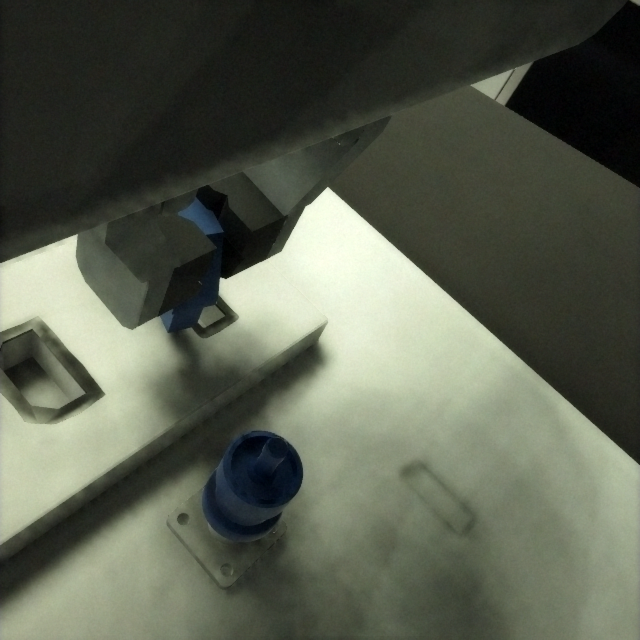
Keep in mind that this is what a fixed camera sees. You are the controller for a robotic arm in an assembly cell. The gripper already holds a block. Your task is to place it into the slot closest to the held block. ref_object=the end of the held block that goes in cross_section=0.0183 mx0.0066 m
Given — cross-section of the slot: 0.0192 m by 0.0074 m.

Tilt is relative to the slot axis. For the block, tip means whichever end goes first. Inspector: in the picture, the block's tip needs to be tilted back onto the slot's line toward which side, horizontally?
Right
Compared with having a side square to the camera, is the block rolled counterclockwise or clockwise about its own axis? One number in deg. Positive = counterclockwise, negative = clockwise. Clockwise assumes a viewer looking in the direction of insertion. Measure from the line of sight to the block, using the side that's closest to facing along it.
+35
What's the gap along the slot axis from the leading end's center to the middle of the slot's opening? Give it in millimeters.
4.0 mm
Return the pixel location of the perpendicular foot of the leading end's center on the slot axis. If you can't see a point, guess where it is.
[191, 282]
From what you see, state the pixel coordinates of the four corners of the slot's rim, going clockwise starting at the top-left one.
[149, 272], [174, 260], [227, 315], [203, 328]
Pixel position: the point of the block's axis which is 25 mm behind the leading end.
[190, 219]
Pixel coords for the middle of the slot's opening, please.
[188, 293]
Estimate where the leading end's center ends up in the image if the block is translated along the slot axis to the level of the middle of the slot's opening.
[163, 306]
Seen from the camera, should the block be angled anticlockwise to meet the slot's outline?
Yes
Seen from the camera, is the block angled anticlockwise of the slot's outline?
No
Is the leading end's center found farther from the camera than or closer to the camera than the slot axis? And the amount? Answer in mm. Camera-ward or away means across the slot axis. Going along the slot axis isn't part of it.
Closer, 5.7 mm
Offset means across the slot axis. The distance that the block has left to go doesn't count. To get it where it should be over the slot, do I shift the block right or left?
right
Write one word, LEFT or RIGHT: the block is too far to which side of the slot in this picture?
LEFT
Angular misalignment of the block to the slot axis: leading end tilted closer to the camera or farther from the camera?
Farther
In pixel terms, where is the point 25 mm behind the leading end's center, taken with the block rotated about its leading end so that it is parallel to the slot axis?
[186, 211]
